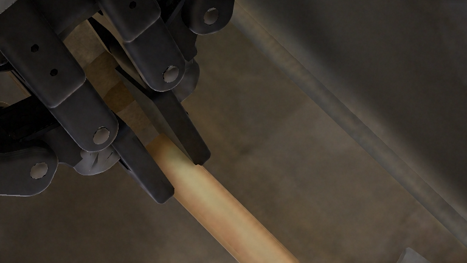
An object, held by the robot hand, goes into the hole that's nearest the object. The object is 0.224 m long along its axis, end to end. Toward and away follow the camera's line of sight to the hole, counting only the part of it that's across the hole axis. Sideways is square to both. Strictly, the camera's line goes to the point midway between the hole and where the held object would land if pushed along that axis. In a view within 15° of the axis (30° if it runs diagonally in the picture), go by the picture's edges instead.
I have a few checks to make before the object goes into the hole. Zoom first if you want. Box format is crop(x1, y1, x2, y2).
crop(60, 33, 290, 263)
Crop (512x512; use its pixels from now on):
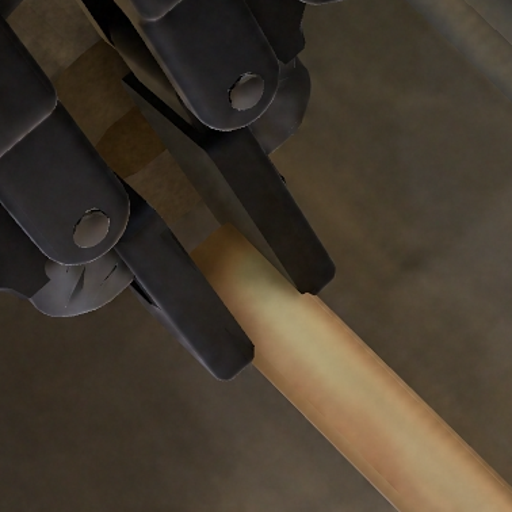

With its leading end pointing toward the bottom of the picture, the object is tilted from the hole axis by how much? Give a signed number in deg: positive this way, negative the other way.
-1.8

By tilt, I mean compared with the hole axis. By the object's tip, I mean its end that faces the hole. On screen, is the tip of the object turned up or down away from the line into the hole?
up

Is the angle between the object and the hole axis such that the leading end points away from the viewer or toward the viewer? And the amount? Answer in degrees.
15.4 degrees toward

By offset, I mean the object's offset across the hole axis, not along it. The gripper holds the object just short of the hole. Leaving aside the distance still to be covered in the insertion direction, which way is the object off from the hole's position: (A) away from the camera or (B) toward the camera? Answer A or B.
A

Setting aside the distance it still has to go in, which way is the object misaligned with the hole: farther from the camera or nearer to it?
Farther

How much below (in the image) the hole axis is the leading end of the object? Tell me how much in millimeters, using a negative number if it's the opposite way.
5.1

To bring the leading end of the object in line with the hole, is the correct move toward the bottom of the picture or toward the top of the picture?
up
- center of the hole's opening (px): [140, 137]
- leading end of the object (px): [207, 252]
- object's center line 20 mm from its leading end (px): [300, 350]
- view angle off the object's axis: 71.1 degrees
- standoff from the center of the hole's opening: 17.8 mm
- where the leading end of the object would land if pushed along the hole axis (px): [135, 181]
